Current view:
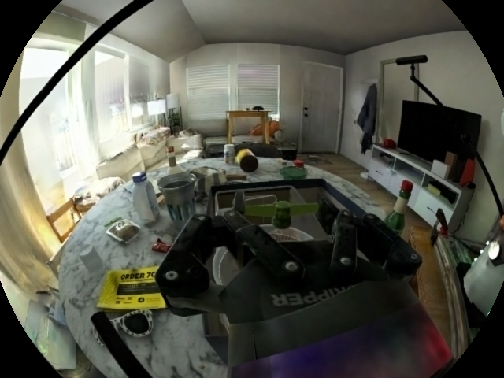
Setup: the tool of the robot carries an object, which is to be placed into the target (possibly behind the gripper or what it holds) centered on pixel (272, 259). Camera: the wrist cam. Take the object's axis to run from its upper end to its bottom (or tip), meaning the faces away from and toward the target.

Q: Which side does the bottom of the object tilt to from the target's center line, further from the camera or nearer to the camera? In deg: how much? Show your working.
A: If it were straight, the object would be seen about 54° from end-on
It's seen about 53° from end-on
Its upper end leans 54 - 53 = 1° nearer to the camera, so its bottom points further from the camera
So: further, 1°

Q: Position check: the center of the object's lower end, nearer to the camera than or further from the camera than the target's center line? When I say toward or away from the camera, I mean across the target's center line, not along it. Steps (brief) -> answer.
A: Bottom at [281, 224], target at [272, 259]
Gap along the axis ≈ 34.6 mm
Pushed straight in, it lands at [278, 251]
Its miss has a component of 8.2 px further from the camera
Scale that way ≈ 0.71 px/mm
Offset = 8.2 / 0.71 = 11.5 mm
So: further
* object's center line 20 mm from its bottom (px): [283, 205]
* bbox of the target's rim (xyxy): [216, 225, 327, 309]
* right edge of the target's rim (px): [328, 262]
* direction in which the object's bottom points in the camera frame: [0.01, 0.90, 0.44]
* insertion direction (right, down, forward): [0.01, 0.90, 0.43]
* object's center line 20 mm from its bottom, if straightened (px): [283, 205]
